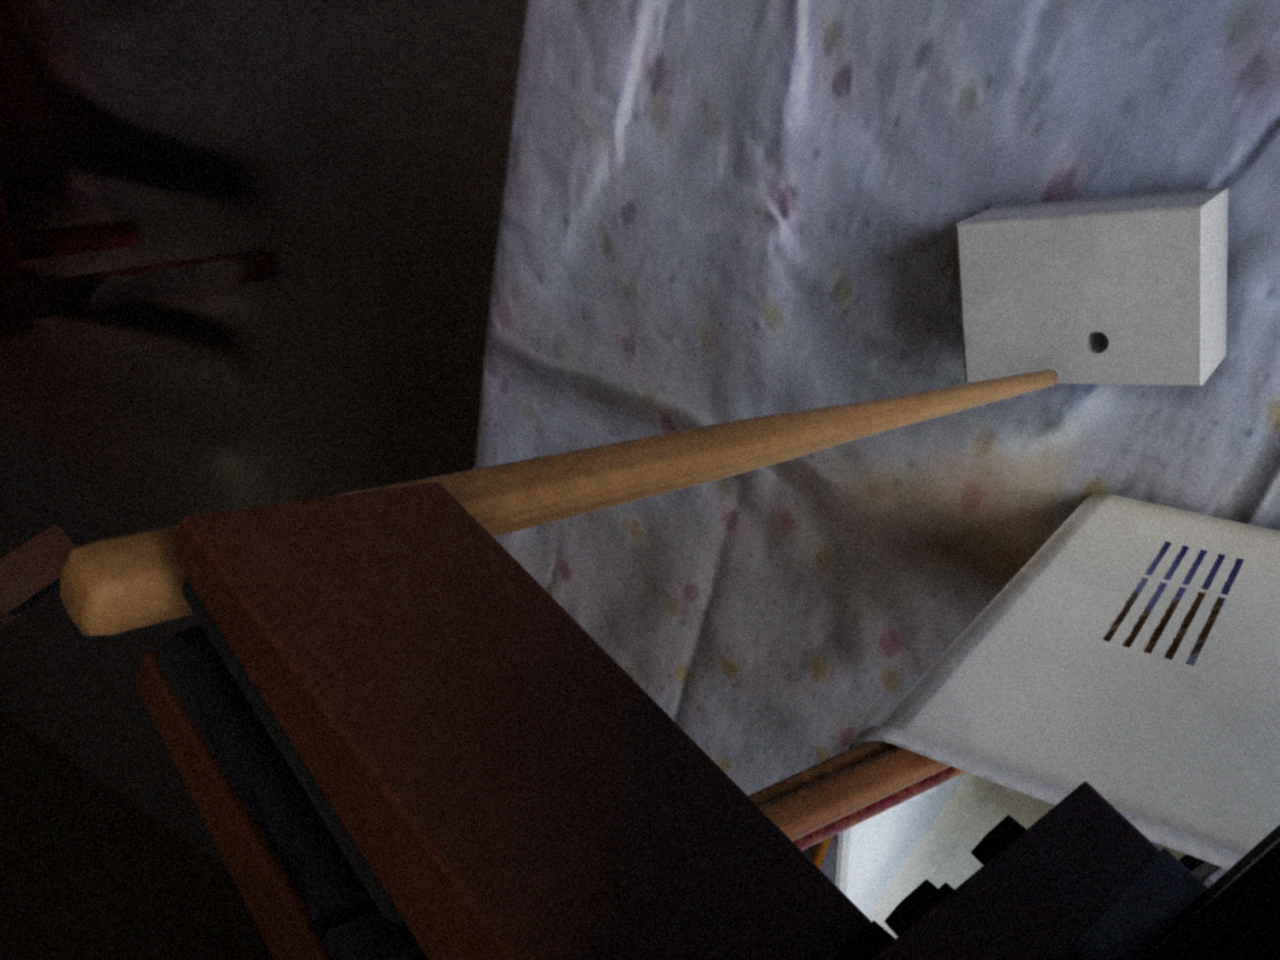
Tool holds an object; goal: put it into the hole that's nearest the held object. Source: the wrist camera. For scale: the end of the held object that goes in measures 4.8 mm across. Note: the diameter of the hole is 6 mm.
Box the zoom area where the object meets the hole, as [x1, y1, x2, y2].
[1010, 330, 1140, 460]
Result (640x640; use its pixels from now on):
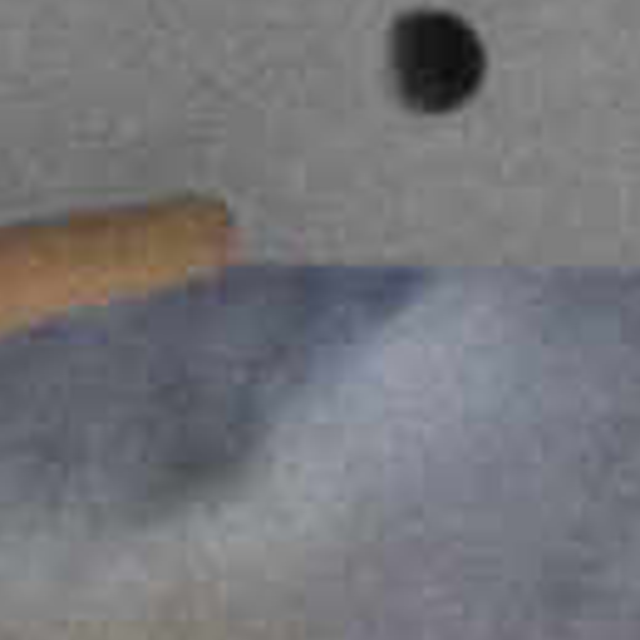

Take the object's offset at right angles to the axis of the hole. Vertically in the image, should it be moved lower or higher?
Higher

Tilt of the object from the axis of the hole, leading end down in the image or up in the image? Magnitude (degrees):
10 deg down

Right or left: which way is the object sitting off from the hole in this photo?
left

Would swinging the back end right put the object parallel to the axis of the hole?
yes

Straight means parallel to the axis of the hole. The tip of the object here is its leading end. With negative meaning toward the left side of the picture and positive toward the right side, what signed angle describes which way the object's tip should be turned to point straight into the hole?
-3°
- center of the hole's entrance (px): (428, 62)
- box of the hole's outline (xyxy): [373, 10, 484, 114]
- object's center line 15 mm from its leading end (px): (102, 256)
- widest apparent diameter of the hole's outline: 113 px
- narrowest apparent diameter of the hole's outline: 104 px
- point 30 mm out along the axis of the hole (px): (269, 199)
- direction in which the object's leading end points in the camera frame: [0.62, -0.15, 0.77]
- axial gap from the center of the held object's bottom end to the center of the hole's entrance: 33 mm
